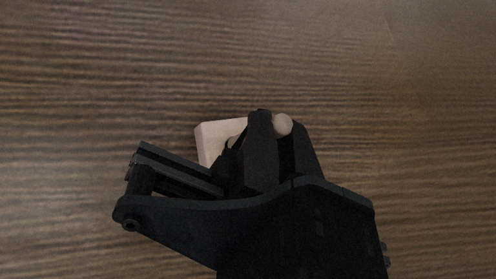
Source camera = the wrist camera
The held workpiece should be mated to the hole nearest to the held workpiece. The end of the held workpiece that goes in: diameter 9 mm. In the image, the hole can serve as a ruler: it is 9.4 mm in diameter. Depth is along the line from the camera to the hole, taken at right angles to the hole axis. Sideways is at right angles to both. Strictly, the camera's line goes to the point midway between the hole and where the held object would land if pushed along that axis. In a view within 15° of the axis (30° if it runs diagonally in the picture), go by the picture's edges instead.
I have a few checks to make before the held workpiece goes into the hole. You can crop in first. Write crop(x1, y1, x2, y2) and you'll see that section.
crop(190, 100, 290, 200)
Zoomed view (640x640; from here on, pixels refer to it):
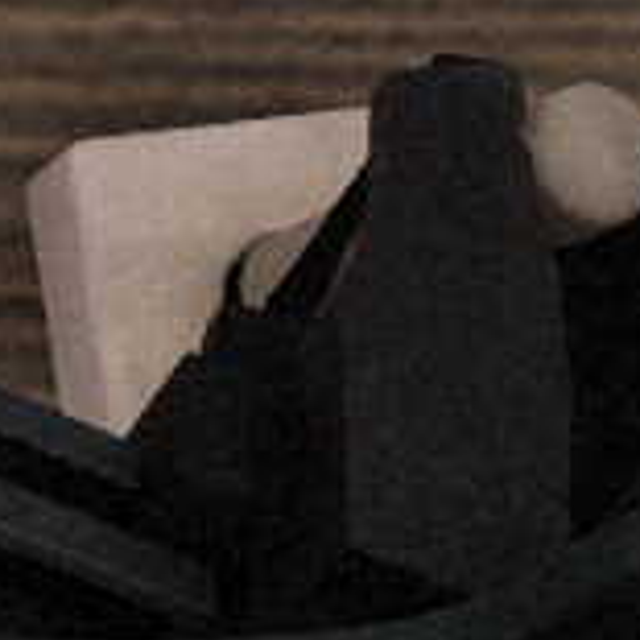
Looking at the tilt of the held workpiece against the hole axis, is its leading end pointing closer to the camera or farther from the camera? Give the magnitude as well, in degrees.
5° closer
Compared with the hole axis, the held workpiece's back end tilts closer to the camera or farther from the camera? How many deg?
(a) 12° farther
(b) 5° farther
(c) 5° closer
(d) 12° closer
b
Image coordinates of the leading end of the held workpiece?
[295, 290]
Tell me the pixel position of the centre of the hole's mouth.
[287, 296]
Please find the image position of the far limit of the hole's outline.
[342, 269]
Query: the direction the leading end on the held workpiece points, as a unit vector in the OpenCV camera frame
[-0.39, 0.19, 0.90]
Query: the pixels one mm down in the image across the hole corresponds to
13.1
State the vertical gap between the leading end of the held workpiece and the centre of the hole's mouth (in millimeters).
3.2
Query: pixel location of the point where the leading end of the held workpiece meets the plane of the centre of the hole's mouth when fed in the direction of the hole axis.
[283, 297]
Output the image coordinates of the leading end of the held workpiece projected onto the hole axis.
[299, 290]
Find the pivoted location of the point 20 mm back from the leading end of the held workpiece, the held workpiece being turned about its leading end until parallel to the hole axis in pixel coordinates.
[383, 248]
